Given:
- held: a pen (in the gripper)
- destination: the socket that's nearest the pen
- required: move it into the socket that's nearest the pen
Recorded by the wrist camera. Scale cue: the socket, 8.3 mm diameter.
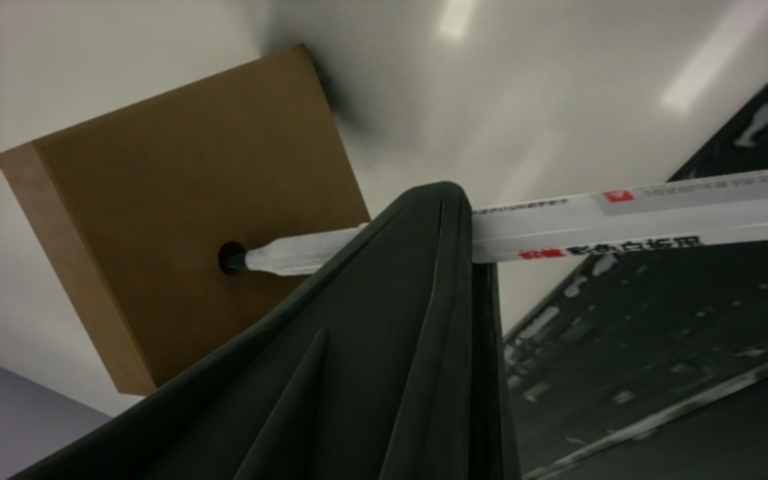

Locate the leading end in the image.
(226, 262)
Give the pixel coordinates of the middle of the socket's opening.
(233, 258)
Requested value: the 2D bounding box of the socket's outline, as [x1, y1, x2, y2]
[217, 241, 247, 277]
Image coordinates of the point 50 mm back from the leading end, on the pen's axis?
(430, 241)
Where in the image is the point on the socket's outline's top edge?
(231, 240)
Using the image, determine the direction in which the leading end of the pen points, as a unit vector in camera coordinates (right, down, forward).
[-0.89, 0.10, 0.45]
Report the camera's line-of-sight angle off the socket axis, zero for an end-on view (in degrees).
37 degrees
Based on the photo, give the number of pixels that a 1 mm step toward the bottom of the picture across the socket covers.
4.4
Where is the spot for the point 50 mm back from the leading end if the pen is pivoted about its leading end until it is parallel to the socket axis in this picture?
(395, 247)
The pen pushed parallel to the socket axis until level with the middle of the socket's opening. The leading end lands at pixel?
(223, 263)
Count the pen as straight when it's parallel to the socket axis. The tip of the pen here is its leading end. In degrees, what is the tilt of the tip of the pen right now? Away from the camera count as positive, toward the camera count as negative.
-15°
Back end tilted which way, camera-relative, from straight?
Away from the camera.
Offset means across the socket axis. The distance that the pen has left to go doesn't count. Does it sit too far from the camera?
No.
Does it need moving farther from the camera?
Yes.
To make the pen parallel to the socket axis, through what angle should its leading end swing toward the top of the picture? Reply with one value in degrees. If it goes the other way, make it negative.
1
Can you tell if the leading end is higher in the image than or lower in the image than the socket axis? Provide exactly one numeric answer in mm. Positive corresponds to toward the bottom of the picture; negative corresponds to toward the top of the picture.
0.8
